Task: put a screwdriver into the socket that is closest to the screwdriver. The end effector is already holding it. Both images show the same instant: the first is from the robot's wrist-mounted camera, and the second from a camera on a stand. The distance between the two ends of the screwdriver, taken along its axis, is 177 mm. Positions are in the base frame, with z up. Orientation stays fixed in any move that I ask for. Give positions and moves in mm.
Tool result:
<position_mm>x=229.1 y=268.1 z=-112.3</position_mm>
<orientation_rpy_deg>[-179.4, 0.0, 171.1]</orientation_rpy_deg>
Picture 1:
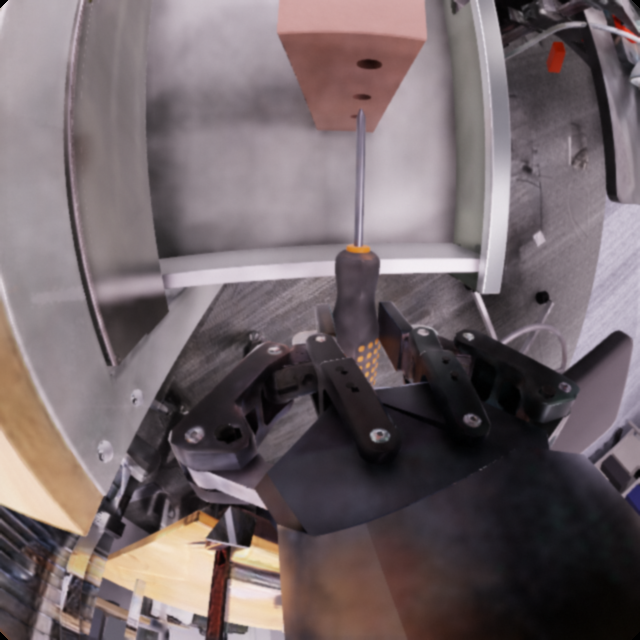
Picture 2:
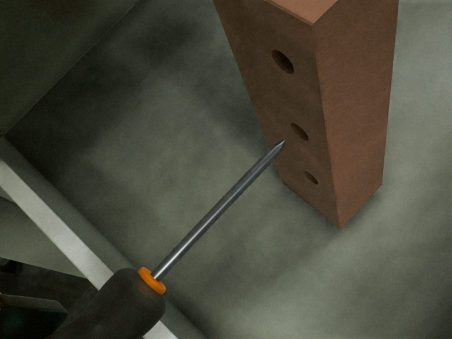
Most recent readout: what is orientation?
[-179.4, 0.0, 171.1]
